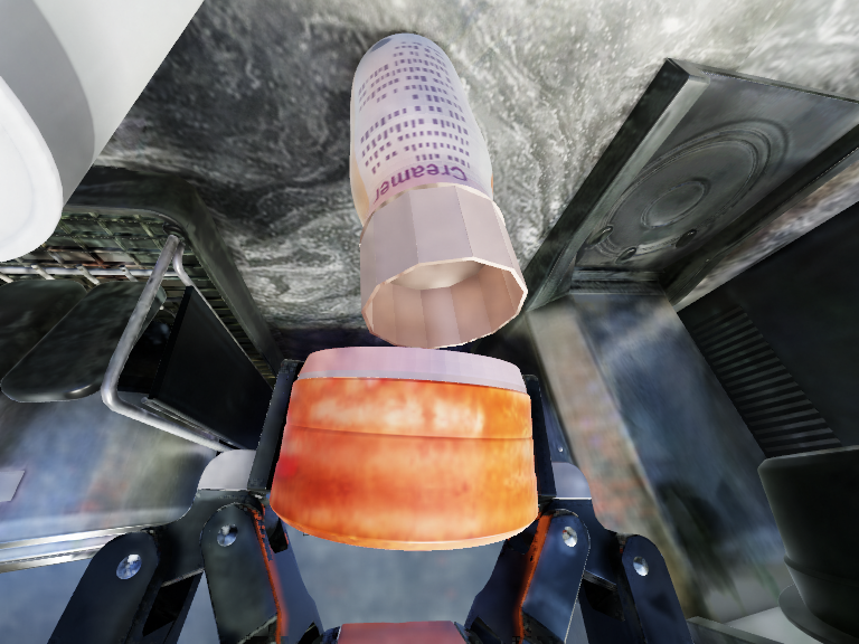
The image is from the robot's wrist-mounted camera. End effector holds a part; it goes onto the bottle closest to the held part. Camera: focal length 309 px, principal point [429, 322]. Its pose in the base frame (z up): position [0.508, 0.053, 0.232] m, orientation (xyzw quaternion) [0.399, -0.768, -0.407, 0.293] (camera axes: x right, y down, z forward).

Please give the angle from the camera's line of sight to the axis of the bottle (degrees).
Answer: 59
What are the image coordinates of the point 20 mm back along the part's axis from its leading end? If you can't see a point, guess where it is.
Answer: [410, 433]
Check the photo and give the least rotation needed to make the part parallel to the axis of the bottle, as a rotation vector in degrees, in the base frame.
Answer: [16, 6, 0]
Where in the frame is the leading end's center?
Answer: [414, 368]
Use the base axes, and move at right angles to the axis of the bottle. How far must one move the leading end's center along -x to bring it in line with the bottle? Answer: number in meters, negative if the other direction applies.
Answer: 0.0158
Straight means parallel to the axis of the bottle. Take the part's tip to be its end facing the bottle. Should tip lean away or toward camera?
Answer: away
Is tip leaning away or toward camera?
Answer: toward
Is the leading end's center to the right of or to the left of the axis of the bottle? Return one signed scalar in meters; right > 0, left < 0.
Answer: -0.0136
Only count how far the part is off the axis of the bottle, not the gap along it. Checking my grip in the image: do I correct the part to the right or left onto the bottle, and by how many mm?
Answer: Right, 13.6 mm
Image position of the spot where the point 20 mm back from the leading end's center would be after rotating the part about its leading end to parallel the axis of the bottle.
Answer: [421, 432]
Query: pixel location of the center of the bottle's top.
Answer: [445, 313]
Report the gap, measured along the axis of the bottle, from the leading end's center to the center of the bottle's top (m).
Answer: 0.0258
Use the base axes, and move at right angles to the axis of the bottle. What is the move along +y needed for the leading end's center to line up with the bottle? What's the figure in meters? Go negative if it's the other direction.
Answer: -0.0072
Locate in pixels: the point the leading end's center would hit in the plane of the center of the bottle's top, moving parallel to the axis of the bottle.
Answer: [407, 303]
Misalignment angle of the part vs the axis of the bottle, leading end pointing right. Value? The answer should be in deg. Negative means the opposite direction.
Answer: 11
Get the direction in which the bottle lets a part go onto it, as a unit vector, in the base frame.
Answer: [0.00, 0.00, -1.00]
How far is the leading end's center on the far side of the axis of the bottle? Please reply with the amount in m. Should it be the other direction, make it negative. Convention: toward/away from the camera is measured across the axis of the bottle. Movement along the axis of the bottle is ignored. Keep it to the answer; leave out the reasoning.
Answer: -0.0109
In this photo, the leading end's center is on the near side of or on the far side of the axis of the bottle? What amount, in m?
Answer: 0.0109 m to the near side
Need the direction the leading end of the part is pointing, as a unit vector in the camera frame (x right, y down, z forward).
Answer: [0.05, -0.96, 0.29]
